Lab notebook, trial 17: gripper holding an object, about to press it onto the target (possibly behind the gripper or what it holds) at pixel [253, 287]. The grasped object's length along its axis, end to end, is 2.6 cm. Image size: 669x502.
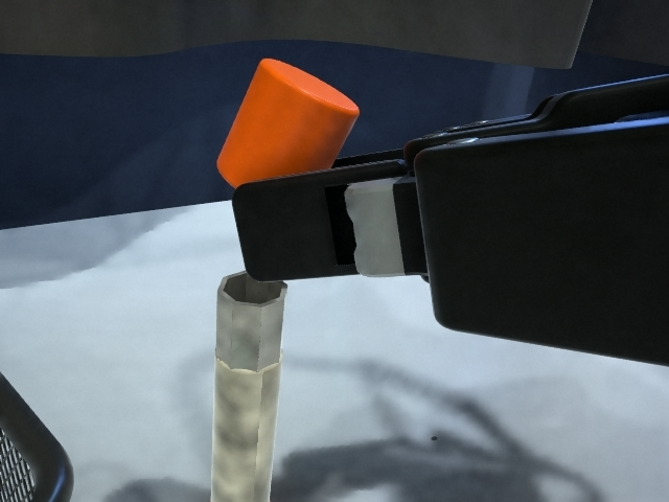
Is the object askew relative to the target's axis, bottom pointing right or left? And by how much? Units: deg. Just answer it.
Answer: left, 21°
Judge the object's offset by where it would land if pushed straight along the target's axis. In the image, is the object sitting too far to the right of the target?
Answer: Yes
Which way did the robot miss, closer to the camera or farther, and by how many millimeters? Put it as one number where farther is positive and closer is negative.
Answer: -3 mm
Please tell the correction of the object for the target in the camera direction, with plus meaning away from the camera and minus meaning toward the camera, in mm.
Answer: +3 mm
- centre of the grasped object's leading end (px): (263,185)
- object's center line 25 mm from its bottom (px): (309,89)
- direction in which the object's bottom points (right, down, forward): [-0.46, 0.80, 0.38]
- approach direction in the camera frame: [-0.11, 0.88, 0.46]
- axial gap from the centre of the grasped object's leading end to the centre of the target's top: 31 mm
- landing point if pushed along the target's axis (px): (257,294)
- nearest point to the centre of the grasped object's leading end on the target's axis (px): (258,180)
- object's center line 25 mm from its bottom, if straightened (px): (269,78)
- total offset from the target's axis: 4 mm
